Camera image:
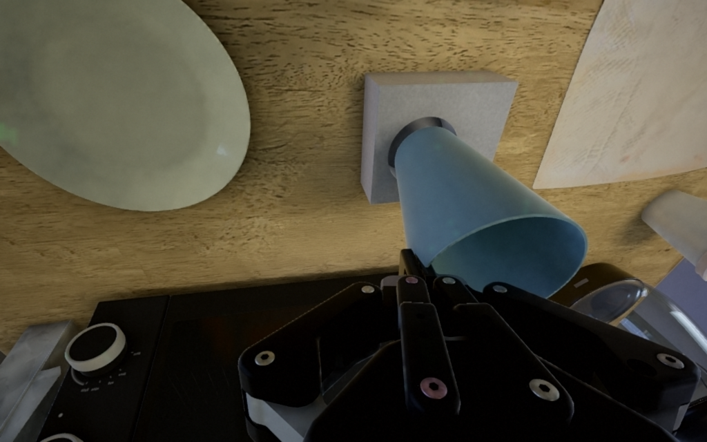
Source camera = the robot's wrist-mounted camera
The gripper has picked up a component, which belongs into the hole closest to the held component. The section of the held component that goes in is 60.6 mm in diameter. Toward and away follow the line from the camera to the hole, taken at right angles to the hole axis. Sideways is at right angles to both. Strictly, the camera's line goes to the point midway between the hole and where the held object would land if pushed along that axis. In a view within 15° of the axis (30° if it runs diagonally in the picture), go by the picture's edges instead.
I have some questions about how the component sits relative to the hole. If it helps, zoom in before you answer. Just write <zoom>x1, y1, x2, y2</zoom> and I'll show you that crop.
<zoom>320, 70, 600, 350</zoom>
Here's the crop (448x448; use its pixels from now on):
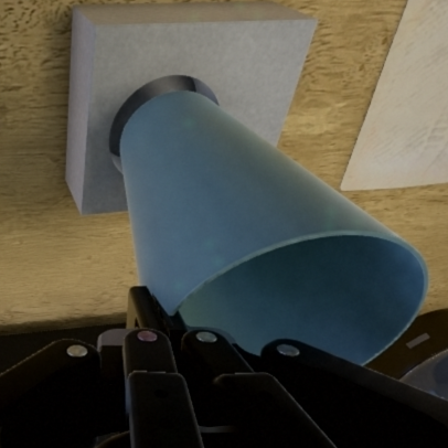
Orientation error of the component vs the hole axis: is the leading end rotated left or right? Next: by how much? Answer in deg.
6.1 deg right
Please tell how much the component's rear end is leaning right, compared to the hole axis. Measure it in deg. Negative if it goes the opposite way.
-6.1
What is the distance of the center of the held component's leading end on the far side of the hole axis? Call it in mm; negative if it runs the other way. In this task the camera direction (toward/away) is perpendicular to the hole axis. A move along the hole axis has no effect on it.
-0.1
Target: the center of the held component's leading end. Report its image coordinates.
(169, 137)
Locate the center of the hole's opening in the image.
(165, 133)
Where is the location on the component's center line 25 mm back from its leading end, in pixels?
(184, 164)
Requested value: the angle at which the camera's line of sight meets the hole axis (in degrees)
34.6
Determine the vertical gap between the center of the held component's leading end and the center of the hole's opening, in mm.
6.0
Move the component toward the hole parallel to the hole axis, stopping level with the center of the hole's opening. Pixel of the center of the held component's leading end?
(165, 132)
